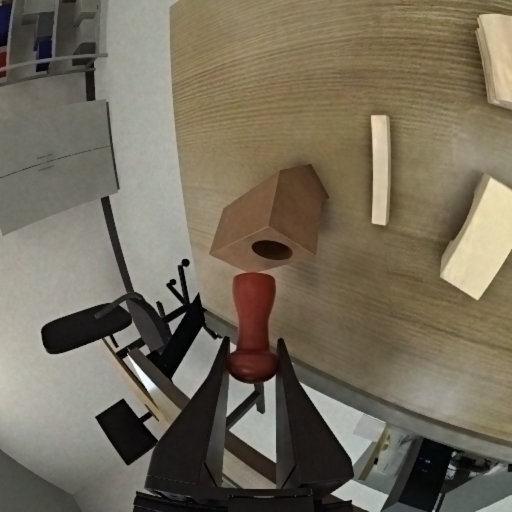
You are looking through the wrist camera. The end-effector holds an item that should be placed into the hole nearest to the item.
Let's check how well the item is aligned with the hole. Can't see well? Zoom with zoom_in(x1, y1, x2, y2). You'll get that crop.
zoom_in(90, 150, 360, 420)
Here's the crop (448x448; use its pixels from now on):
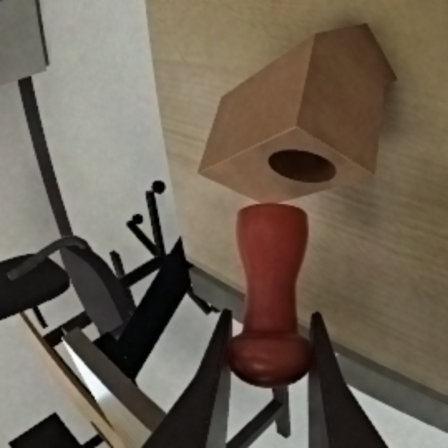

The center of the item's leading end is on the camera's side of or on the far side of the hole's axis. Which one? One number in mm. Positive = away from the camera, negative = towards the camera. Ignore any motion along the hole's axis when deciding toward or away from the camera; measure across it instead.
-3.5

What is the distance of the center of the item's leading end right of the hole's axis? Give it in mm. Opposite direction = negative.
-6.9

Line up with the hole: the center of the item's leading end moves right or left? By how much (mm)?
right, 6.9 mm

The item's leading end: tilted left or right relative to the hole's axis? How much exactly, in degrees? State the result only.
left, 11 deg

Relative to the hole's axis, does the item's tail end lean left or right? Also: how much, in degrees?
right, 11 deg

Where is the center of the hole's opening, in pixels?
x=302, y=167

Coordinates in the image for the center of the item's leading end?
x=272, y=214

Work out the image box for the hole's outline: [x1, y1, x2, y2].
[268, 149, 336, 182]

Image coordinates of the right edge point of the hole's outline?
x=335, y=174

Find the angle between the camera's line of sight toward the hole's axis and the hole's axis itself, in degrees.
64 deg

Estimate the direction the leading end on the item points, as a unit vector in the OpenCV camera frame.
[0.01, -0.92, 0.40]

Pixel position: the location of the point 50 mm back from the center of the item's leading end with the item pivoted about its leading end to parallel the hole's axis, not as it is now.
x=239, y=361

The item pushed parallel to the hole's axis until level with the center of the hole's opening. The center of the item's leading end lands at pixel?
x=284, y=159
